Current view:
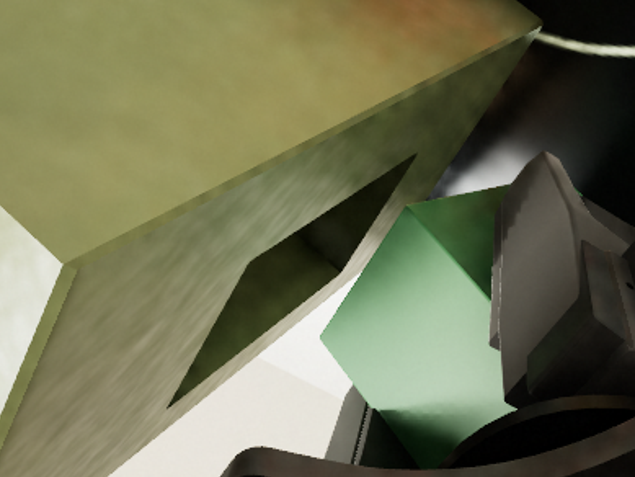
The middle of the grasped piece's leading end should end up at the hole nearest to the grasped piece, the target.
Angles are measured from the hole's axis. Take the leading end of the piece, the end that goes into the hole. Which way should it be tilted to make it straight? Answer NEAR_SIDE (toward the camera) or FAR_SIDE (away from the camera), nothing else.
NEAR_SIDE
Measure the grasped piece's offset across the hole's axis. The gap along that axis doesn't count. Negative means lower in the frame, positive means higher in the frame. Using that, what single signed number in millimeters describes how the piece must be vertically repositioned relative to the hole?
-15.3 mm
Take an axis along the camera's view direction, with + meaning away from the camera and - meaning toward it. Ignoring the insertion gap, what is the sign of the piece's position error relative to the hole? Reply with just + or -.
+
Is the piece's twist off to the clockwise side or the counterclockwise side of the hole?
clockwise
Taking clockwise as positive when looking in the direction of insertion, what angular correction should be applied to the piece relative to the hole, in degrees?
-3°
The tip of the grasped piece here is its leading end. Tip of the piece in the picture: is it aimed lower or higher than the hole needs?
higher
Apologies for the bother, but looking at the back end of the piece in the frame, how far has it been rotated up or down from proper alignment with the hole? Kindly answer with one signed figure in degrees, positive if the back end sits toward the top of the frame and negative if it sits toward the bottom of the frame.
-9°
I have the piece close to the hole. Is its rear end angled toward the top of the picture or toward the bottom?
Bottom
